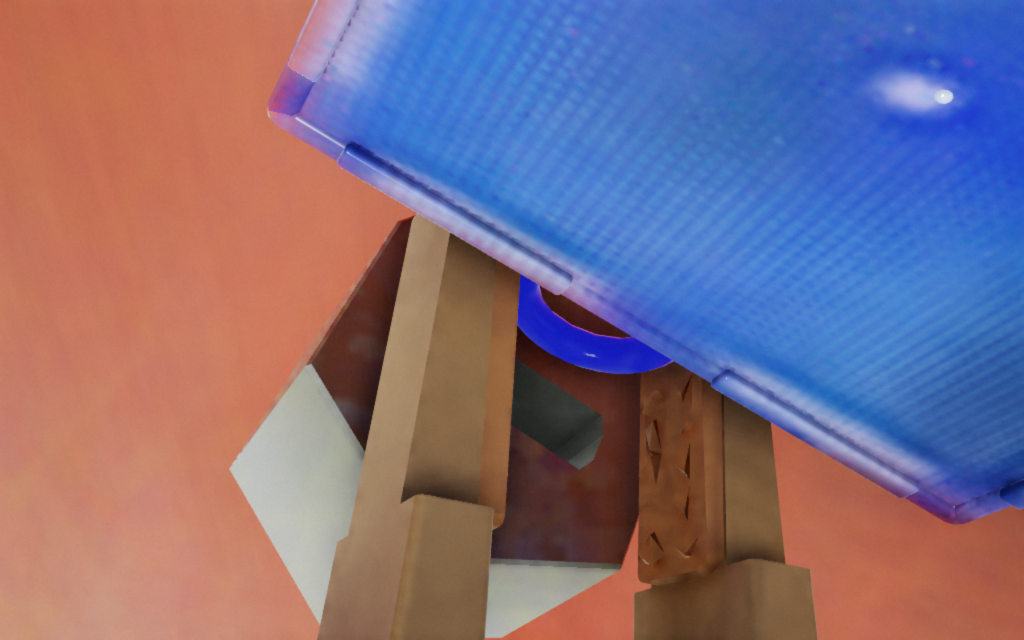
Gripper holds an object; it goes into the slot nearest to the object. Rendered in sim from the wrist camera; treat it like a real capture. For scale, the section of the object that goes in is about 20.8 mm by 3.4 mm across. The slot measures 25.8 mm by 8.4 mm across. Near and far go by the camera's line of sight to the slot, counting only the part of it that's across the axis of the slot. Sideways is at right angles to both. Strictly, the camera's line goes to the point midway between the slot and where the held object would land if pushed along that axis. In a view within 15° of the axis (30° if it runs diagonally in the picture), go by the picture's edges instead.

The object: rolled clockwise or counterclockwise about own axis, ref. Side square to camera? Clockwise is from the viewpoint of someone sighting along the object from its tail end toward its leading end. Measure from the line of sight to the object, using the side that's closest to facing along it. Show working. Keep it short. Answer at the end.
Across its leading end, its midline runs from x=510, y=321 to x=590, y=368
Square to the camera, that would run from x=519, y=309 to x=582, y=381
So it's rolled about 23° counterclockwise
Answer: Counterclockwise
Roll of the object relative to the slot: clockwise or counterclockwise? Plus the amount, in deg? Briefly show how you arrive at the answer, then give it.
Across its leading end, its midline runs from x=510, y=321 to x=590, y=368
Matched to the slot, that would run from x=511, y=318 to x=589, y=371
So it's rolled about 5° counterclockwise
Answer: Counterclockwise, 5°
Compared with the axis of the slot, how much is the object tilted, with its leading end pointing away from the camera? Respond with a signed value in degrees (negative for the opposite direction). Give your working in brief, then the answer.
Leading end at x=551, y=345
50 mm back along its center line: x=852, y=80
If it were straight, that would be at x=859, y=58
The difference has a component of 18.5 px closer to the camera
At about 6.74 px/mm, that's 18.5 / 6.74 = 2.7 mm
Its tail end leans asin(2.7 / 50) = 3° that way, so its leading end points farther from the camera
Answer: 3
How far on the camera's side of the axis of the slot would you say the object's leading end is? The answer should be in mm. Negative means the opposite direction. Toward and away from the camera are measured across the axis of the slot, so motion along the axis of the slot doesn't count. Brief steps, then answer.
Leading end at x=551, y=345, slot at x=508, y=387
Gap along the axis ≈ 8.6 mm
Pushed straight in, it lands at x=515, y=378
Its miss has a component of 11.8 px farther from the camera
Scale that way ≈ 6.75 px/mm
Offset = 11.8 / 6.75 = 1.7 mm
Answer: -1.7
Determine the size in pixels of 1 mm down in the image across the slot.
8.7
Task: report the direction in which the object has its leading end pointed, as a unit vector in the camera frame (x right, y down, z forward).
[-0.44, 0.42, 0.79]
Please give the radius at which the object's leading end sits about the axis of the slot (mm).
1.8 mm
